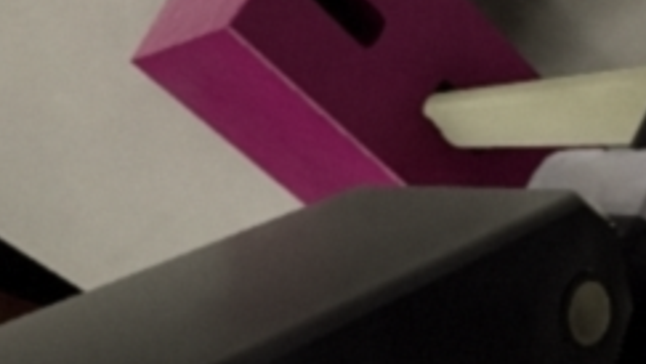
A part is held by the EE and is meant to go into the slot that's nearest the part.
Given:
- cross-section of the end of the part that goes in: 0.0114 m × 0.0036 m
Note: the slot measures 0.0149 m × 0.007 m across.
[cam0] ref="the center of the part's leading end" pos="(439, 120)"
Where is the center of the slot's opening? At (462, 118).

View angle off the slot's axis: 42 deg
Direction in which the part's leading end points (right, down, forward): [-0.69, 0.08, 0.72]
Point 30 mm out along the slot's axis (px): (593, 97)
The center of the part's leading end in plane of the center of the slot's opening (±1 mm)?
Yes
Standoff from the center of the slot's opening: 0 mm
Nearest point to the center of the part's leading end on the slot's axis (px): (463, 118)
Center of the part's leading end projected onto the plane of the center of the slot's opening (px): (438, 121)
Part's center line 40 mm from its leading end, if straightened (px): (623, 90)
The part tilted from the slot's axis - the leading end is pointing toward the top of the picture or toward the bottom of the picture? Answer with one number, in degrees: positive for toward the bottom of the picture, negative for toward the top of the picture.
-4
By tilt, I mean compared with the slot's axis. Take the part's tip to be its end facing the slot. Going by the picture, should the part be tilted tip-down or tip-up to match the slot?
tip-down
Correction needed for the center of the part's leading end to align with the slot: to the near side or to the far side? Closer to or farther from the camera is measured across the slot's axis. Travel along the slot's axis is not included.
Far side
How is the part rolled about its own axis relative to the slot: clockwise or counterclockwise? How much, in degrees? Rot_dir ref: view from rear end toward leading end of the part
Clockwise, 5 deg
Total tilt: 4 deg
